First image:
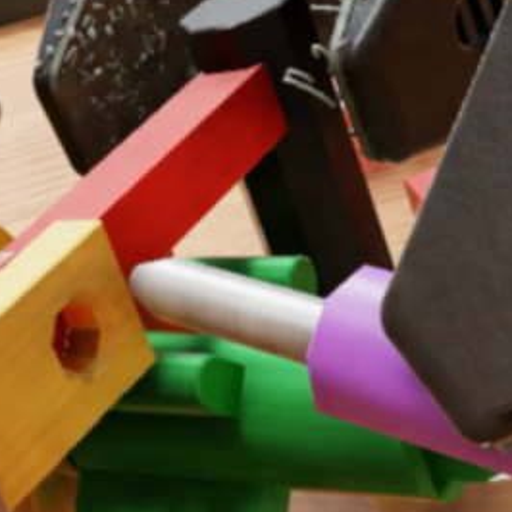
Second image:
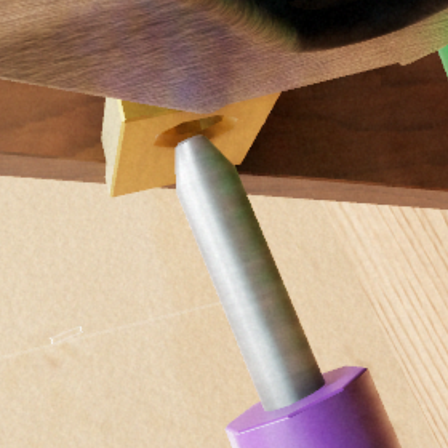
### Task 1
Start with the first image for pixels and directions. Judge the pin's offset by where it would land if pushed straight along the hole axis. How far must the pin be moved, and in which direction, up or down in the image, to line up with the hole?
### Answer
5.4 mm down

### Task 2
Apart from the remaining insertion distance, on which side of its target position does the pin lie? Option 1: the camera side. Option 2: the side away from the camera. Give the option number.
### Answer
2

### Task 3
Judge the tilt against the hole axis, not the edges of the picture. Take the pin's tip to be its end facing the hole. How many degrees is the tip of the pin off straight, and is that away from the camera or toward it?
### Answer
2°, away from the camera

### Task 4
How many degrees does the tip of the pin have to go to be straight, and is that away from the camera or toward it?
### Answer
2°, toward the camera

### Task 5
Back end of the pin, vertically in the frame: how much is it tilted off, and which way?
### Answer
13°, down

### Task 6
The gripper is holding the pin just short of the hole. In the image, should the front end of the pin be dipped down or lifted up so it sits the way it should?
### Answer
down

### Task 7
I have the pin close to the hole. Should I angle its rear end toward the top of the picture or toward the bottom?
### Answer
Top
